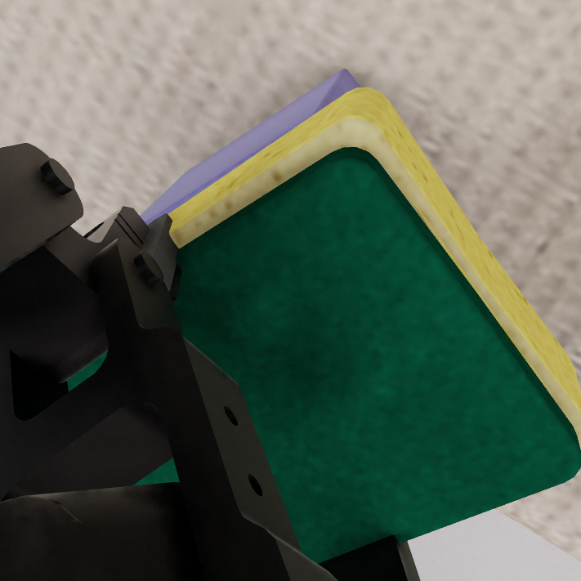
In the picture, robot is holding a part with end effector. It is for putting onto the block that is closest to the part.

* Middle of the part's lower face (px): (268, 344)
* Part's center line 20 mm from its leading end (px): (248, 400)
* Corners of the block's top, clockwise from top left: (103, 249), (325, 101), (485, 335), (253, 450)
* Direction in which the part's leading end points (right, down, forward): [0.22, -0.37, 0.90]
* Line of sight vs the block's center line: 26.3°
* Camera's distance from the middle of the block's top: 20.8 cm
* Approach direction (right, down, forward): [0.22, -0.29, 0.93]
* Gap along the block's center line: 36.9 mm
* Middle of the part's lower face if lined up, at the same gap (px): (259, 359)
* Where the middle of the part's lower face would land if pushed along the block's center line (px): (294, 276)
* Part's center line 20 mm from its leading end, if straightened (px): (249, 394)

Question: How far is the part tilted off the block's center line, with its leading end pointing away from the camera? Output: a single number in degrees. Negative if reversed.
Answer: -4.4

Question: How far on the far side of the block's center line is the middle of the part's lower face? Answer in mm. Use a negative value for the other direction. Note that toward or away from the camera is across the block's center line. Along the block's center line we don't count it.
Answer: -4.4

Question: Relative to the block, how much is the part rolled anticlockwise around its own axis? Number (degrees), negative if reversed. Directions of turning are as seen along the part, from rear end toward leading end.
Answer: +0.6
